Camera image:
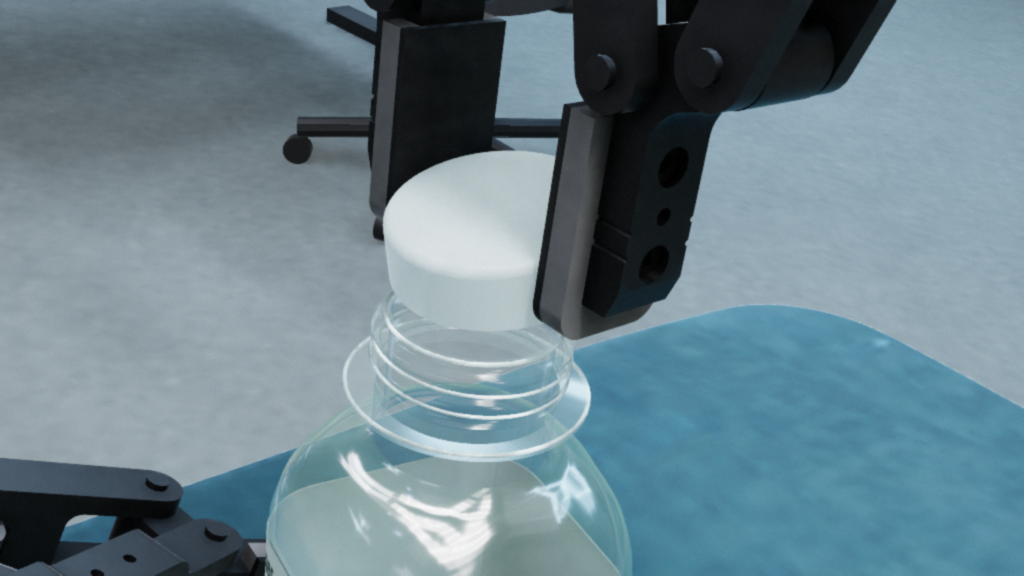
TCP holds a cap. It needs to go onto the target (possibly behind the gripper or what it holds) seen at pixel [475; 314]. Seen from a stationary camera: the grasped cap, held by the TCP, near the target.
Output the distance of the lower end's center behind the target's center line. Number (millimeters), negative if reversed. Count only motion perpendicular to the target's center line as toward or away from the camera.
5.4

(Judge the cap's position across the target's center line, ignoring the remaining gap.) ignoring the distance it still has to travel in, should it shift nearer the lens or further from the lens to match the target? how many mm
nearer the lens, 5.4 mm

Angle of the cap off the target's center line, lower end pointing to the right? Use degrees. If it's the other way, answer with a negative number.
10.5

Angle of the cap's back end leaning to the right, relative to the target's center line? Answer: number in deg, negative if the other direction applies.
-10.5

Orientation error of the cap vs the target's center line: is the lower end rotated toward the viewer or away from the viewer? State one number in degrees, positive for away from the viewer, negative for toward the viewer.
8.2

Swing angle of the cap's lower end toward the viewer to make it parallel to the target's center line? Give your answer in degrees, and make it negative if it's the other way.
8.2

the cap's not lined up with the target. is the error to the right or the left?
to the right
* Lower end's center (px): (501, 262)
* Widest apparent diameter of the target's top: 187 px
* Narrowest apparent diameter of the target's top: 92 px
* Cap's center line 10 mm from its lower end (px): (496, 214)
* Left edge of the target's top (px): (381, 302)
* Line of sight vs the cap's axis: 55.2°
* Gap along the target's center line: 7.8 mm
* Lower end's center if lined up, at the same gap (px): (480, 274)
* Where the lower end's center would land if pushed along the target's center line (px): (496, 301)
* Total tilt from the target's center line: 13.3°
